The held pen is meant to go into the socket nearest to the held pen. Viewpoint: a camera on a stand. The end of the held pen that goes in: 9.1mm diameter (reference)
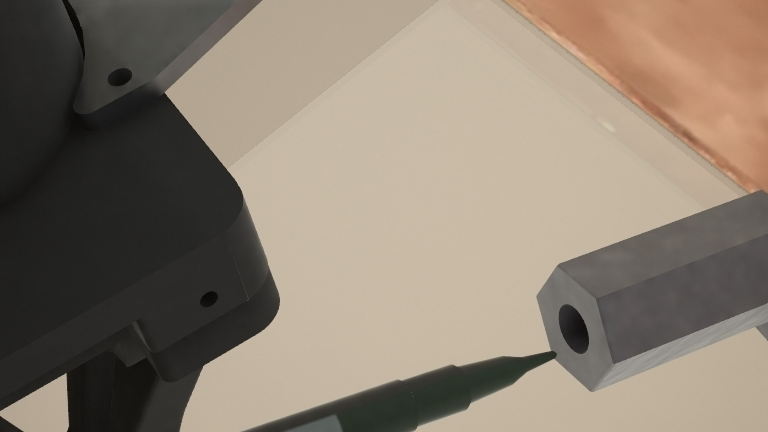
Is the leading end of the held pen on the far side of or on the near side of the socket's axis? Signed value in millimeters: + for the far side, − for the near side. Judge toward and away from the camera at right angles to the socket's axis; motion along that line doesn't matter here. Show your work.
Leading end at x=557, y=353, socket at x=573, y=329
Gap along the axis ≈ 6.6 mm
Pushed straight in, it lands at x=585, y=342
Its miss has a component of 6.3 px to the near side
Scale that way ≈ 2.49 px/mm
Offset = 6.3 / 2.49 = 2.5 mm
Answer: -2.5
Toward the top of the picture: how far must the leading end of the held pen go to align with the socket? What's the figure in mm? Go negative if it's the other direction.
3.2
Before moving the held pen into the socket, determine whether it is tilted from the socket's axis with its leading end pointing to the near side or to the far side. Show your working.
If it were straight, the held pen would be seen about 62° from end-on
It's seen about 60° from end-on
Its back end leans 62 - 60 = 2° to the near side, so its leading end points to the far side
Answer: Far side
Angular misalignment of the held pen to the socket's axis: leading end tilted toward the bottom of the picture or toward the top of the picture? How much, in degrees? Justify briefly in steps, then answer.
Leading end at x=557, y=353
30 mm back along its center line: x=424, y=398
If it were straight, that would be at x=425, y=404
The difference has a component of 5.9 px toward the top of the picture
At about 5.4 px/mm, that's 5.9 / 5.4 = 1.1 mm
Its back end leans asin(1.1 / 30) = 2° that way, so its leading end points toward the bottom of the picture
Answer: 2° down
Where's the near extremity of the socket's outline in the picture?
x=585, y=324
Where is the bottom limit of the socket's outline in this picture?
x=583, y=353
